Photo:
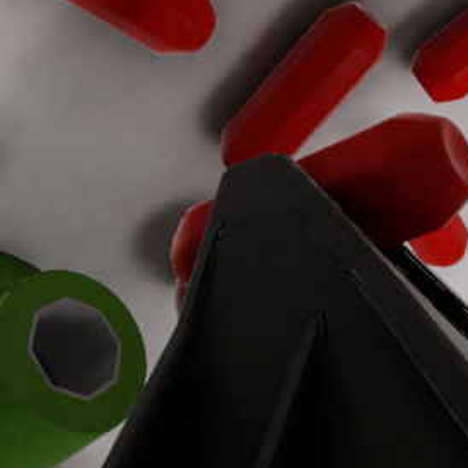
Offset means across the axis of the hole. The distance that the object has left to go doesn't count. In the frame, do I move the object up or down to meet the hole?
up
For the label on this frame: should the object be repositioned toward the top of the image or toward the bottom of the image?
Top
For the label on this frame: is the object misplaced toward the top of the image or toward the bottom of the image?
Bottom
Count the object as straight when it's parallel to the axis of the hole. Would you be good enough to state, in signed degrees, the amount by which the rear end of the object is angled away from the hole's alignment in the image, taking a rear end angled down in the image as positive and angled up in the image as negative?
+12°
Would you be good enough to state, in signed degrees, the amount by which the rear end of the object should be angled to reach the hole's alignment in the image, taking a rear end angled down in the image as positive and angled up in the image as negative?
-12°
